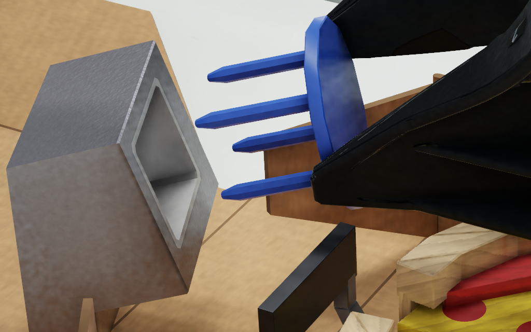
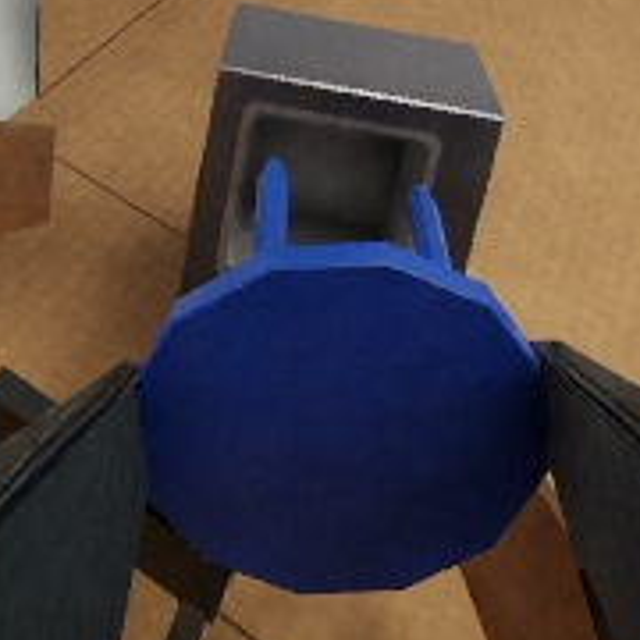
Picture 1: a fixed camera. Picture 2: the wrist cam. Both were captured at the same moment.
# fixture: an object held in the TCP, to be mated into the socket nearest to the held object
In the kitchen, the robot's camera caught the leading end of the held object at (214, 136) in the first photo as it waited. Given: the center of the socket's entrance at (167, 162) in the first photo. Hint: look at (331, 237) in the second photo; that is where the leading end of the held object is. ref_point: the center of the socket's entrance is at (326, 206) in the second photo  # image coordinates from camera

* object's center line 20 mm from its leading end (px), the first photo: (283, 123)
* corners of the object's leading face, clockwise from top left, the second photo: (267, 154), (428, 183), (391, 315), (238, 289)
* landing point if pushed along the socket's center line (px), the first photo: (161, 148)
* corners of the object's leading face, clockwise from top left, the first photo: (207, 71), (234, 149), (222, 202), (193, 122)
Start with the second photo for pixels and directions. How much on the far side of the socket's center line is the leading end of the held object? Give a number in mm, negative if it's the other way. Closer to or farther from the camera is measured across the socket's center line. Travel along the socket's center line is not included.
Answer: -4.8
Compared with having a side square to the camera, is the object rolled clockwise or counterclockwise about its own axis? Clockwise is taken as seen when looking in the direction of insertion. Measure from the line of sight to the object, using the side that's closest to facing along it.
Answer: clockwise
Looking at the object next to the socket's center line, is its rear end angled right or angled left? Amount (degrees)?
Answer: 1 degree right
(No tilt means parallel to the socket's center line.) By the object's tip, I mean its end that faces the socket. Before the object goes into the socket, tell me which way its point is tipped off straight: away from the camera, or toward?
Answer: Toward
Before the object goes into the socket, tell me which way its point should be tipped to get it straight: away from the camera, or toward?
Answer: Away
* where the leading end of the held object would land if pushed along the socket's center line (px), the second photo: (330, 183)
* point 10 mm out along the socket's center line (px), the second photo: (326, 239)
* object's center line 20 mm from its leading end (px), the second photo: (335, 329)
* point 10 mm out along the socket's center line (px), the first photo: (199, 155)
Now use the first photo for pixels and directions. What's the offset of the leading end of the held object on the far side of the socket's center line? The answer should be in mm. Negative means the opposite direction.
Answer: -2.6
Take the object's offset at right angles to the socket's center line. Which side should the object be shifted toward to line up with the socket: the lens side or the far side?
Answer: the far side
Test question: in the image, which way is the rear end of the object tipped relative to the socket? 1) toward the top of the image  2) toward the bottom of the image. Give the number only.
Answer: 2
